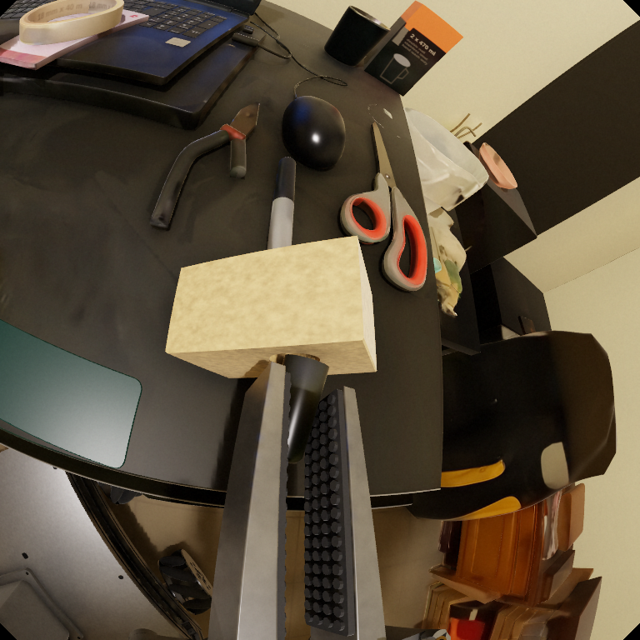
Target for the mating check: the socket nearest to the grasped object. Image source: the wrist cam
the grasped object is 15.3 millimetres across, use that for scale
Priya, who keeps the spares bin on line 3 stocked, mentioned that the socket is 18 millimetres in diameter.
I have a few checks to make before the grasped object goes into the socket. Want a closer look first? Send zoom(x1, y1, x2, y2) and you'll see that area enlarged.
zoom(220, 320, 380, 480)
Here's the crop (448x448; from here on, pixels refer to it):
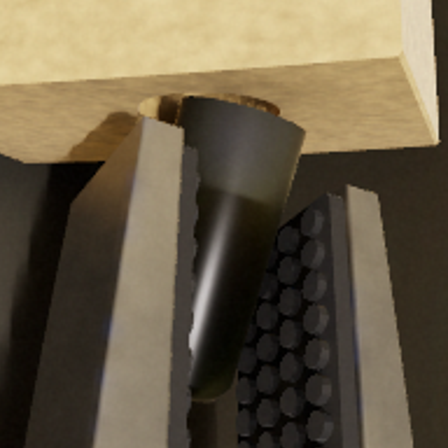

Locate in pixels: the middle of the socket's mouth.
(208, 111)

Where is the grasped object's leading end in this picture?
(243, 116)

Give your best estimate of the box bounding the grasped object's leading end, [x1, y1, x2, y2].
[181, 95, 306, 135]

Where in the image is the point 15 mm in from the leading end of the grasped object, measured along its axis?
(209, 238)

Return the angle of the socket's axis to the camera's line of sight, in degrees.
76°

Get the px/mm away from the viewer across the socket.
1.9

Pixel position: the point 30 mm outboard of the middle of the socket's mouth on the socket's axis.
(204, 350)

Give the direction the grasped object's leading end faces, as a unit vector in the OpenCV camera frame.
[0.26, -0.92, 0.30]

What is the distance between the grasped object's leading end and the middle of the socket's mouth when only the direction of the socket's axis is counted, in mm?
2.1 mm

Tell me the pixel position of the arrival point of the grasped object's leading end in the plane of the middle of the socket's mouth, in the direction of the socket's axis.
(244, 99)

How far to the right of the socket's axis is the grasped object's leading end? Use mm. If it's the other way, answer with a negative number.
+4.3

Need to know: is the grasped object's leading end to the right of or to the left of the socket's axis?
right

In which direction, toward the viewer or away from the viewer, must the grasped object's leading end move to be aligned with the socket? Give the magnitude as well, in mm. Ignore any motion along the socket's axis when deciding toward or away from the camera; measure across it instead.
away, 6.2 mm

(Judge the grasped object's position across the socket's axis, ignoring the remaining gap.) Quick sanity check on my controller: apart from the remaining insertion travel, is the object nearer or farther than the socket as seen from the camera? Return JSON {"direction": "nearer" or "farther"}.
{"direction": "nearer"}

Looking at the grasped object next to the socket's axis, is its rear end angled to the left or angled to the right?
left

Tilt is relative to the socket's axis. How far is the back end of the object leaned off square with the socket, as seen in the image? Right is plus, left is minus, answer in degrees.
-14°

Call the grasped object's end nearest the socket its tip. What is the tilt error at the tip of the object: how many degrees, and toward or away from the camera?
4° toward the camera

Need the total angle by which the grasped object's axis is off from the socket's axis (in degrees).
15°
